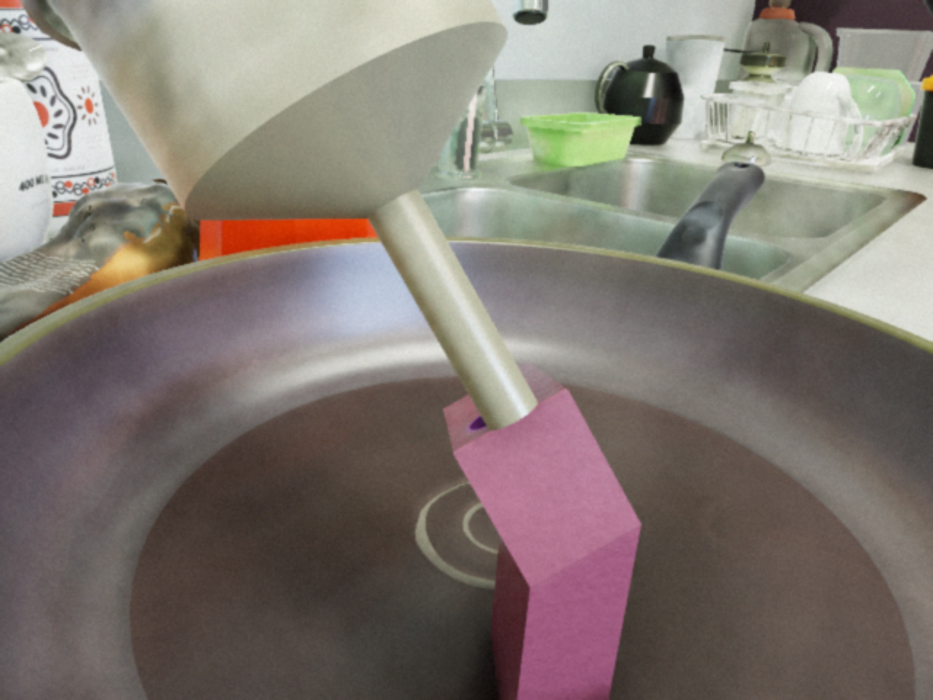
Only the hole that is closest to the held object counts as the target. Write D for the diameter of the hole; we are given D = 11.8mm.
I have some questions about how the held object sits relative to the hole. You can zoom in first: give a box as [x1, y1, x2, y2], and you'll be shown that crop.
[400, 260, 640, 500]
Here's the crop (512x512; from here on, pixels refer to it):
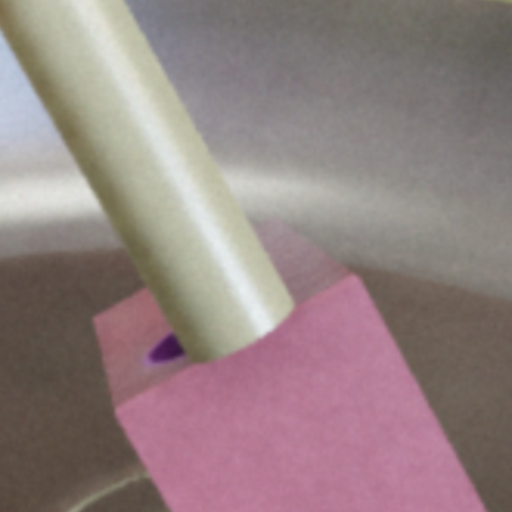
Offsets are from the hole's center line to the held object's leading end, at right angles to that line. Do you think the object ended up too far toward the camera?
Yes
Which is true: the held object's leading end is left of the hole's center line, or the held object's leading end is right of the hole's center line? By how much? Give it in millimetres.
Right, 3 mm
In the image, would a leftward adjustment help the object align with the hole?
Yes
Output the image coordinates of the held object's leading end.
(241, 331)
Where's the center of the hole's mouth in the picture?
(206, 327)
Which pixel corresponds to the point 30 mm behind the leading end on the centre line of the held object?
(63, 18)
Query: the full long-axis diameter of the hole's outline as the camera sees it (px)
130 px
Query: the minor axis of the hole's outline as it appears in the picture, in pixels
29 px
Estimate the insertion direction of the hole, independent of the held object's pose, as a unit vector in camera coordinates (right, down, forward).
[0.48, 0.87, 0.13]
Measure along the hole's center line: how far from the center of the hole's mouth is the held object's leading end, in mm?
1 mm
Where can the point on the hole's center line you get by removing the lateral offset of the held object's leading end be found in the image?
(203, 321)
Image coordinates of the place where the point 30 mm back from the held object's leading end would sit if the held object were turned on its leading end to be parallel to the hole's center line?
(66, 16)
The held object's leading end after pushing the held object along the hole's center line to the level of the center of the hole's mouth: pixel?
(245, 338)
